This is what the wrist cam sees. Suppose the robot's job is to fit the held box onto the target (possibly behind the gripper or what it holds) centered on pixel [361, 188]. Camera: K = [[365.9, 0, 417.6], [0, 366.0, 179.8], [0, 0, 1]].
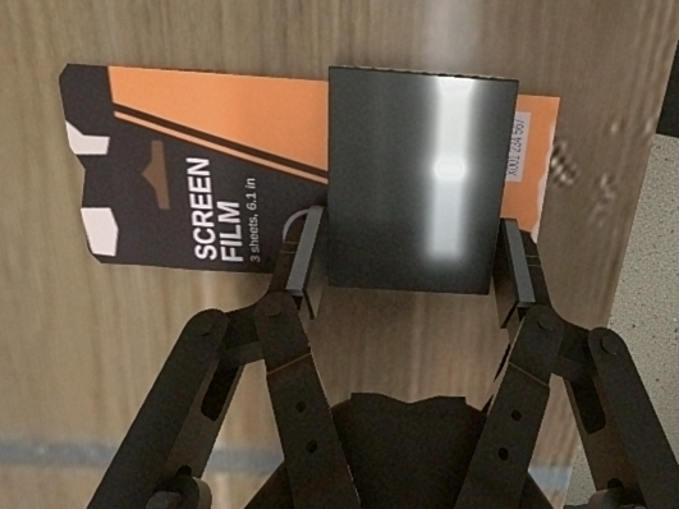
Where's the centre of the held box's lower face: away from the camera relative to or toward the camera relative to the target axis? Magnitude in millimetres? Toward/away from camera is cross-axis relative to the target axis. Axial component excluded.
Toward, 11 mm

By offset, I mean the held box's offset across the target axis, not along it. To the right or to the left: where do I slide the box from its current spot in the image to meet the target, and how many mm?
To the left, 23 mm
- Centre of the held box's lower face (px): (415, 178)
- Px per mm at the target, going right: 2.2
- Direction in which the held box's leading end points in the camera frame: [-0.02, -0.28, 0.96]
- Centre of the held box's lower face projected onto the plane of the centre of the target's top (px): (415, 174)
